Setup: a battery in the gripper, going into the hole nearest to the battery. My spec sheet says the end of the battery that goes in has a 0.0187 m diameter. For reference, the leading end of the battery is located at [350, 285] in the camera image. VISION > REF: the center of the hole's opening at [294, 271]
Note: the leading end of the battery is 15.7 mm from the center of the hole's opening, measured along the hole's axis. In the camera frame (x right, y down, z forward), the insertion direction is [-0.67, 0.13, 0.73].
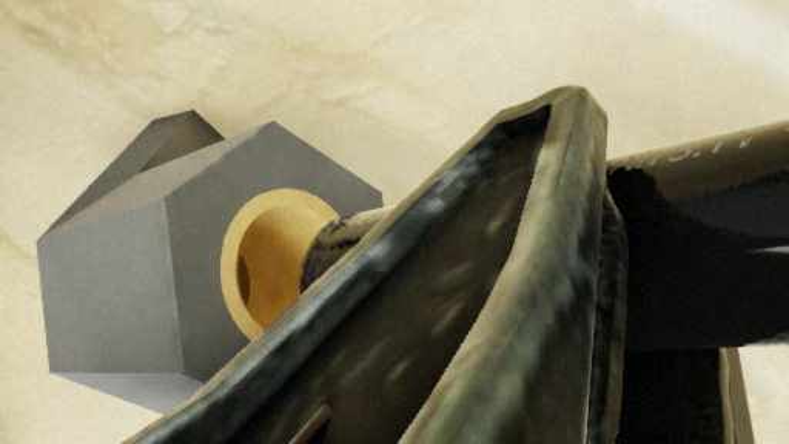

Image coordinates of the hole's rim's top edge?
[285, 204]
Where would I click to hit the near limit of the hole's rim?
[236, 279]
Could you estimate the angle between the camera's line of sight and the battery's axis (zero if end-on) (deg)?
39
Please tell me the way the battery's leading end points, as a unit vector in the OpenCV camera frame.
[-0.66, 0.12, 0.74]
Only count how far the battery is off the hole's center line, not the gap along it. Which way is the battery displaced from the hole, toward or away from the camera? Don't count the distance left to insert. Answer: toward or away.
toward
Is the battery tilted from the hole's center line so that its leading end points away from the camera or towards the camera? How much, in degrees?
1° away
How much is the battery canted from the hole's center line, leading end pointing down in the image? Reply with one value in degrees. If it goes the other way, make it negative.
-1
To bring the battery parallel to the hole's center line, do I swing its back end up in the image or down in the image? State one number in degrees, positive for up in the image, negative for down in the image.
+1
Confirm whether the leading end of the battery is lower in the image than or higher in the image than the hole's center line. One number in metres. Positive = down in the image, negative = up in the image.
+0.0030
